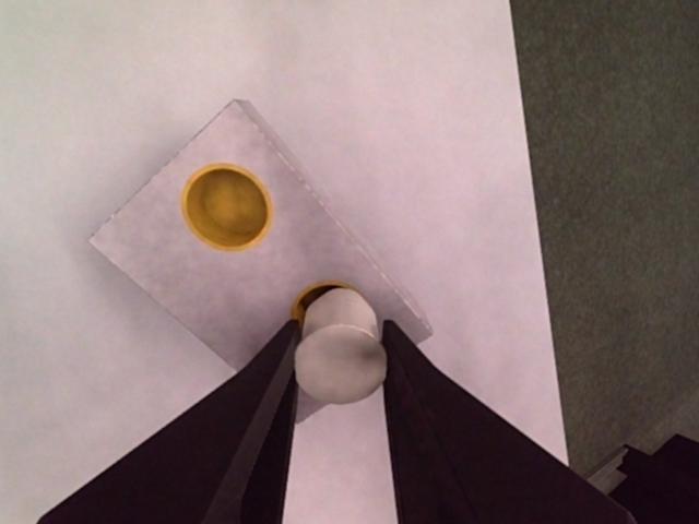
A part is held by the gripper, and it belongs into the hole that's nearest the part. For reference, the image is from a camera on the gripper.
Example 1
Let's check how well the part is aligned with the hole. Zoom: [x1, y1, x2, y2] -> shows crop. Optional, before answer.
[250, 220, 420, 390]
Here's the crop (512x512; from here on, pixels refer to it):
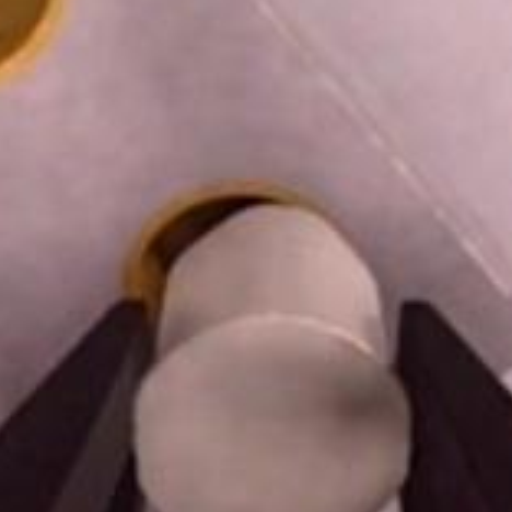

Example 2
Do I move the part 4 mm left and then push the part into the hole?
Yes. It's already straight, so go ahead.
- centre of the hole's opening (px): [241, 291]
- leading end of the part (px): [271, 302]
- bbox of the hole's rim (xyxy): [134, 194, 346, 381]
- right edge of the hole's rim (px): [347, 292]
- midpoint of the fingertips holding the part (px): [273, 345]
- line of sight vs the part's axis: 30 deg
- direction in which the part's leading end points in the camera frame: [-0.02, -0.36, 0.93]
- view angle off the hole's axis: 30 deg
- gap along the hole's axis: 2 mm
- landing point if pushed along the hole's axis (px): [271, 291]
